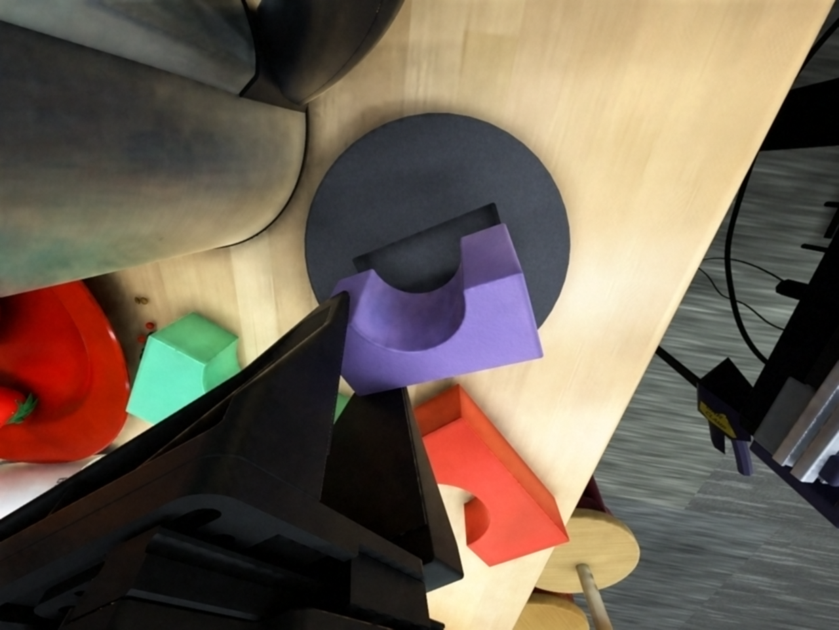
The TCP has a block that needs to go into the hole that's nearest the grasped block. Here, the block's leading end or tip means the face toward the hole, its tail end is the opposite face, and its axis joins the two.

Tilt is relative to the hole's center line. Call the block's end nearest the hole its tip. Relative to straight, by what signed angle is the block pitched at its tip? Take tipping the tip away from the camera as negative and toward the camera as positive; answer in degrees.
+14°
